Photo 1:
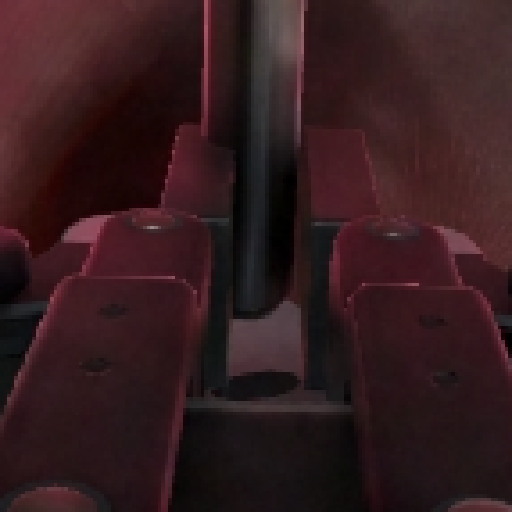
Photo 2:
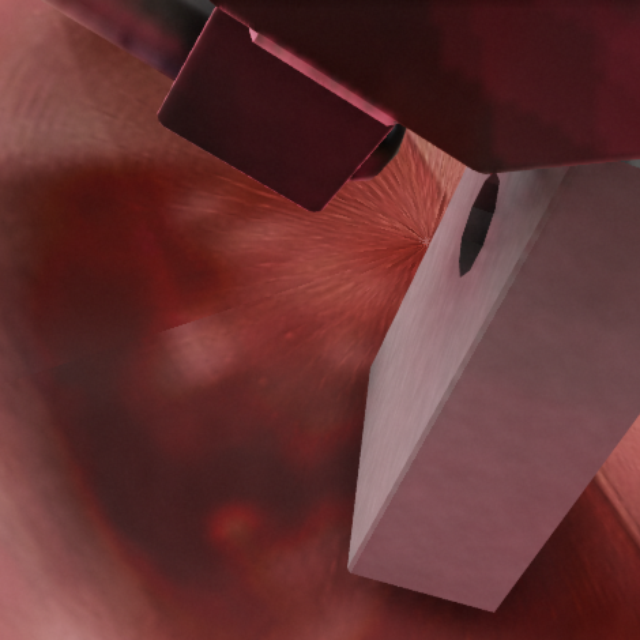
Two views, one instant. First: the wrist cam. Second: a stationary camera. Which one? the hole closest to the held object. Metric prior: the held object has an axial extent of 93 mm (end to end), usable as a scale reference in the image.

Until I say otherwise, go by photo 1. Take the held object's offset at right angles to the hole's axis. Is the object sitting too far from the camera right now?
No
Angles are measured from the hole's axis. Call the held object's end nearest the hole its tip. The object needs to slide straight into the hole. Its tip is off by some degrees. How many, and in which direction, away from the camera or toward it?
11 degrees, away from the camera.
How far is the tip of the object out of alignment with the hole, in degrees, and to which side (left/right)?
7 degrees, left
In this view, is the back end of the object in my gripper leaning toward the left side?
No
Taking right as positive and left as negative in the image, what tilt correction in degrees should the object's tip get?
7°
